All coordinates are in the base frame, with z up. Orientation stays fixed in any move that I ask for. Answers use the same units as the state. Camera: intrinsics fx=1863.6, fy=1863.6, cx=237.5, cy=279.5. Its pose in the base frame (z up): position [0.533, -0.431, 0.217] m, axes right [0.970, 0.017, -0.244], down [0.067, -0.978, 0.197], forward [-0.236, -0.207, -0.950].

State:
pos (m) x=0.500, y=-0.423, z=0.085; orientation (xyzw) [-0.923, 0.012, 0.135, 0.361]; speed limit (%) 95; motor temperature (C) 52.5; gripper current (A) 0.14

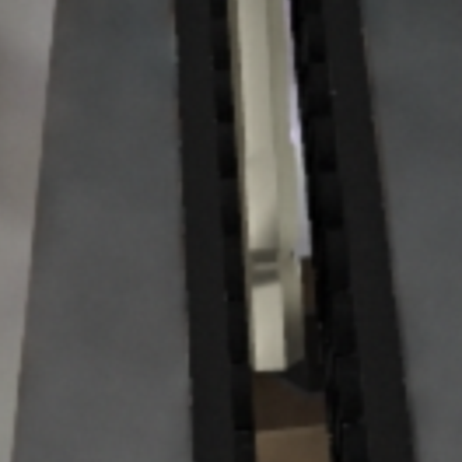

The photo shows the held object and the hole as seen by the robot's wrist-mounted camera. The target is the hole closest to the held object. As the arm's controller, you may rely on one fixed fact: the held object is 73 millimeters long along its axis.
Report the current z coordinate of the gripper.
0.085
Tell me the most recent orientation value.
[-0.923, 0.012, 0.135, 0.361]
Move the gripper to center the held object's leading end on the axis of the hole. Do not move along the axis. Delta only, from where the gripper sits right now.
x=0.005, y=0.001, z=-0.001
